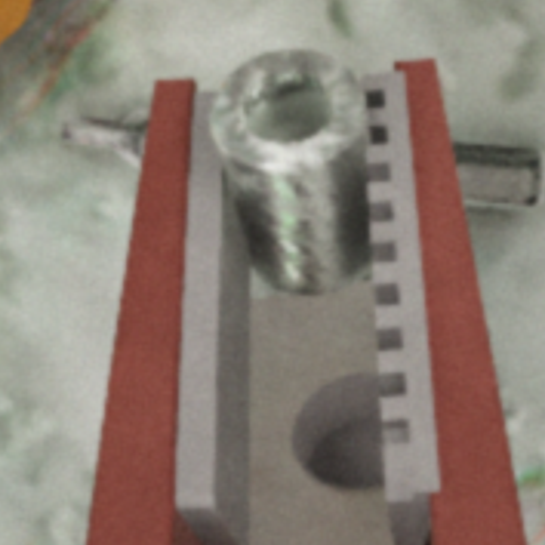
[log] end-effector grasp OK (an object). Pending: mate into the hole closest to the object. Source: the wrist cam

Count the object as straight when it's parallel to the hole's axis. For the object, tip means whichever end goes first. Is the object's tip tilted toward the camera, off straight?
No.

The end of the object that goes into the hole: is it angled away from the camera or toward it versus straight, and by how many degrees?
Away from the camera, 5°

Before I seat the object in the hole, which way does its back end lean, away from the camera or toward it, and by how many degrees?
Toward the camera, by 5 degrees.

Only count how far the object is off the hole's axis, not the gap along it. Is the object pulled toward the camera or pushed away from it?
pushed

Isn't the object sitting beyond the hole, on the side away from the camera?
Yes
